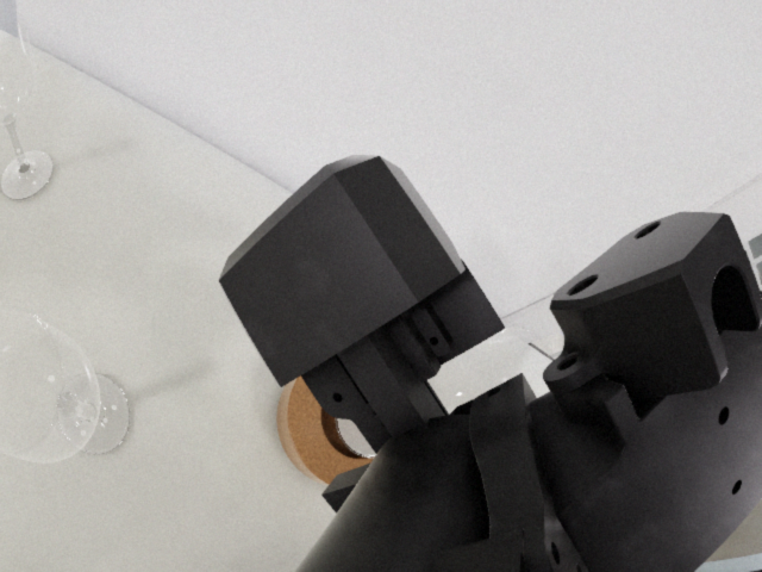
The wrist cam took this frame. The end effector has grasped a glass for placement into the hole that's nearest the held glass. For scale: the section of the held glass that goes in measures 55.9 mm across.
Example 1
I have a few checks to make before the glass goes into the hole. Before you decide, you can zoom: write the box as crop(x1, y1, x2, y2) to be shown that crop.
crop(300, 250, 620, 570)
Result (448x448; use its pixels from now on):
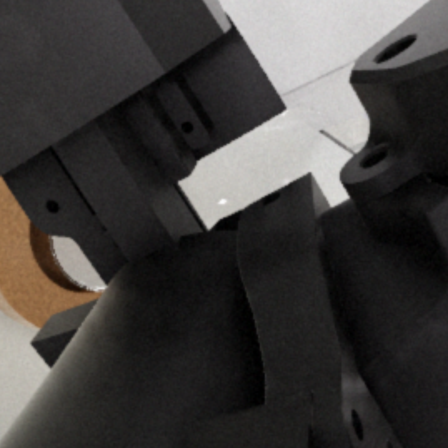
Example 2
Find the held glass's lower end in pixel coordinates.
(98, 237)
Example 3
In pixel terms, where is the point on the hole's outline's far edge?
(134, 225)
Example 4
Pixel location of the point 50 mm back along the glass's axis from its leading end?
(153, 226)
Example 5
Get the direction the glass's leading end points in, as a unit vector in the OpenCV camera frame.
[-0.49, 0.40, 0.77]
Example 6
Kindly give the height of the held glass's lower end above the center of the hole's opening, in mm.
0.3 mm
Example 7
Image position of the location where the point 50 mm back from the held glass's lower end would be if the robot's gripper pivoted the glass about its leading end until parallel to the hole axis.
(153, 227)
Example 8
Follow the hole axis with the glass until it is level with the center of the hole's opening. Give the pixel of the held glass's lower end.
(98, 237)
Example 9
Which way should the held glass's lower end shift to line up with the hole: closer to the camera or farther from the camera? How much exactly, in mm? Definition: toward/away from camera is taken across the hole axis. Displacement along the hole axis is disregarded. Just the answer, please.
closer, 7.3 mm
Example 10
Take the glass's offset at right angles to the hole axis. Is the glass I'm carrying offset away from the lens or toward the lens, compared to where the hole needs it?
It's offset away from the lens.
